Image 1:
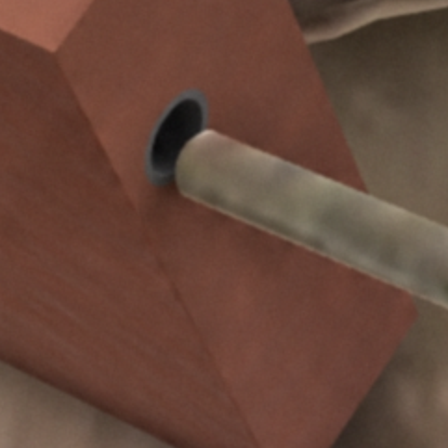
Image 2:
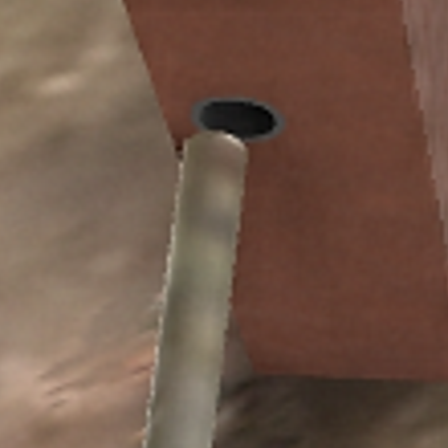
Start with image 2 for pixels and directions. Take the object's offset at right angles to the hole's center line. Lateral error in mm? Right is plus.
-1.5 mm
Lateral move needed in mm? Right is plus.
1.5 mm
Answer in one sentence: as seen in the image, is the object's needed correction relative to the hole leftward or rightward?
Its needed correction is rightward.
